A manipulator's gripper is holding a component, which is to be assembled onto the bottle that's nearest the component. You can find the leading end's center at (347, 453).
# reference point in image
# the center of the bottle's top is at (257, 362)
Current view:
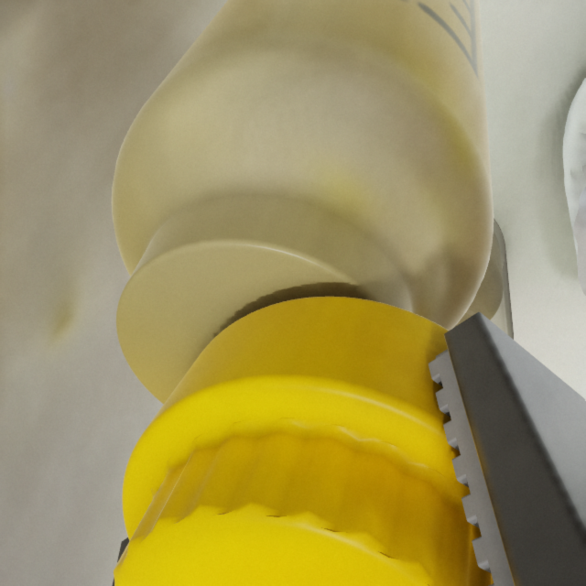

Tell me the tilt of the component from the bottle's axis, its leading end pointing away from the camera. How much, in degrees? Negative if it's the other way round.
13
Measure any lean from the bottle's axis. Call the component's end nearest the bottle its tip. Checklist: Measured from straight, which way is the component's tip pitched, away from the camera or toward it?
The tip is pitched 13° away from the camera.
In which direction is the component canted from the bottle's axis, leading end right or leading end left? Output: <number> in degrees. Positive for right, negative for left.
6
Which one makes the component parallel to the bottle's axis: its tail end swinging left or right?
Right
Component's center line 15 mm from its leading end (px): (326, 528)
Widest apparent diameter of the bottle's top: 302 px
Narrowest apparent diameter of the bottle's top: 198 px
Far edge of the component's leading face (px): (311, 567)
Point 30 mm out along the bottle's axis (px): (206, 527)
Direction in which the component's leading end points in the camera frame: [0.26, -0.44, 0.86]
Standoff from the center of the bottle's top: 13.3 mm
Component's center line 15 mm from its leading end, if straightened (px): (334, 547)
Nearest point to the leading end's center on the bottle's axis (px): (237, 426)
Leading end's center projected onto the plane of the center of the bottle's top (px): (357, 386)
